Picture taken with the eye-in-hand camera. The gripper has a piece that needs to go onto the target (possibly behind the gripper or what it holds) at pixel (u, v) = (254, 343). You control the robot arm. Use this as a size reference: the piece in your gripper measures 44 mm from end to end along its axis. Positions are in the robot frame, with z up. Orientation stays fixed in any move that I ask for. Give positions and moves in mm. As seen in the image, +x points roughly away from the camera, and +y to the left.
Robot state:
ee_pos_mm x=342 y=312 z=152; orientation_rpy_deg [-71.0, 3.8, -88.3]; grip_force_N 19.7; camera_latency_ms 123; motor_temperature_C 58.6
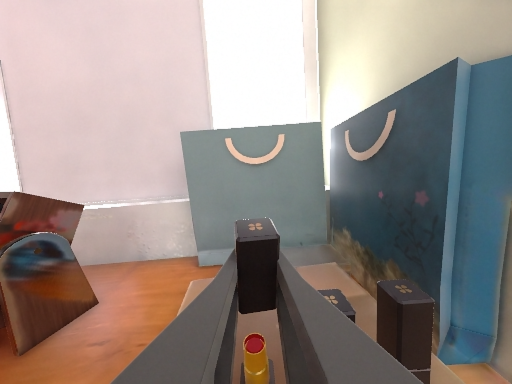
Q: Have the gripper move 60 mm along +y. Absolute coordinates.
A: x=342 y=372 z=152

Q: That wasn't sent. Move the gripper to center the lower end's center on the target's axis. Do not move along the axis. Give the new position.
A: x=340 y=315 z=152
